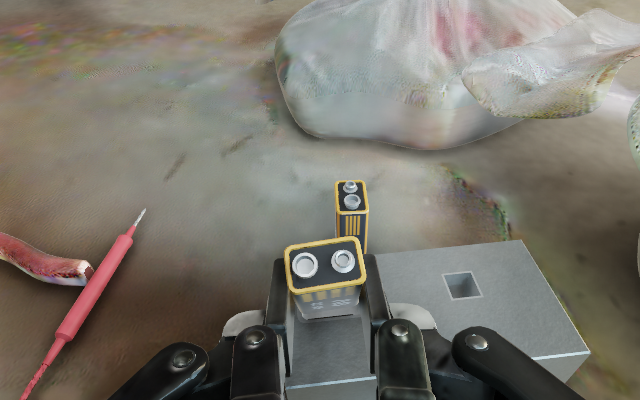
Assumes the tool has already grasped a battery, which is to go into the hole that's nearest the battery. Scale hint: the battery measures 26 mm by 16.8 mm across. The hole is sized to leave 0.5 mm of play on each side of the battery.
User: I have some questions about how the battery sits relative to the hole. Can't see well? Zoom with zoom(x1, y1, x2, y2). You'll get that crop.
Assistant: zoom(200, 100, 440, 340)
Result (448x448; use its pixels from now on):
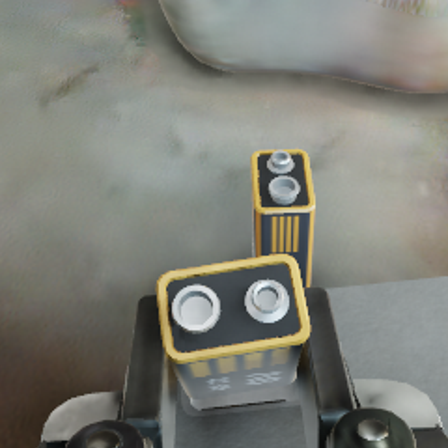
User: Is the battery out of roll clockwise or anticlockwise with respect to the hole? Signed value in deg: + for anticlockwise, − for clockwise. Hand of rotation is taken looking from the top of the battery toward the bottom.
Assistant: 2.1
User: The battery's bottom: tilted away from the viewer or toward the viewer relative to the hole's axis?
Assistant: Away
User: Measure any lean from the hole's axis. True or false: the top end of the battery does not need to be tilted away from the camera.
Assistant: False
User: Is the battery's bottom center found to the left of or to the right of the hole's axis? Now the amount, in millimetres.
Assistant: 1.8 mm left
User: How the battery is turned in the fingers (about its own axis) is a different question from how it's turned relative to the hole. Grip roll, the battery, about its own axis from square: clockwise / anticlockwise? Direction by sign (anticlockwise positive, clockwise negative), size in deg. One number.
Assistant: 6.7
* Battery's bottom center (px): (237, 355)
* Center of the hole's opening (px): (245, 372)
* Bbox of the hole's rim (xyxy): [186, 335, 308, 412]
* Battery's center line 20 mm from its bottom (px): (235, 337)
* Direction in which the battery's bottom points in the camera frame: [0.04, 0.40, 0.92]
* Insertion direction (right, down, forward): [0.04, 0.73, 0.68]
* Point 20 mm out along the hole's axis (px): (243, 320)
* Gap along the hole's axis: 7.0 mm
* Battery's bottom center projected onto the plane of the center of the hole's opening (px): (237, 373)
